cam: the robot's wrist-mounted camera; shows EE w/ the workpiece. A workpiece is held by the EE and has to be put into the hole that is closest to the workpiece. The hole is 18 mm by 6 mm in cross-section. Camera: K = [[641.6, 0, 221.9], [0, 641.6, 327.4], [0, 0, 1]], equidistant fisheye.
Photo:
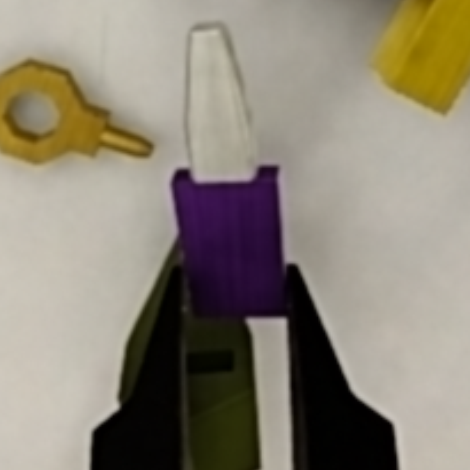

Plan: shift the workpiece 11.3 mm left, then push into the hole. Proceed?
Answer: Not yet. Roll the workpiece 8° counterclockwise, as seen from its back end. Then make that move, and slide it straight in.
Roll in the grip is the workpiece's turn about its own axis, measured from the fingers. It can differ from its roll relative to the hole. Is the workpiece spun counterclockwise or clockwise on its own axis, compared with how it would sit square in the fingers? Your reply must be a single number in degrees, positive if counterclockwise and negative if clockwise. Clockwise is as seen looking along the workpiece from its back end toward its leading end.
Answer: -8
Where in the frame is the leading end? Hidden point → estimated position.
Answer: [241, 309]
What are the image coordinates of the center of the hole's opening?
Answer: [186, 363]
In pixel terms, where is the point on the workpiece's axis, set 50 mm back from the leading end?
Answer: [208, 37]
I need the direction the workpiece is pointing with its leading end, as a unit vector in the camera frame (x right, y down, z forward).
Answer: [0.11, 0.75, 0.66]
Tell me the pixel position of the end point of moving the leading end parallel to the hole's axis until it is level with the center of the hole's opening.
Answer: [245, 356]
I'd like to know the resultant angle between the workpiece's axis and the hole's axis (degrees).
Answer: 2°
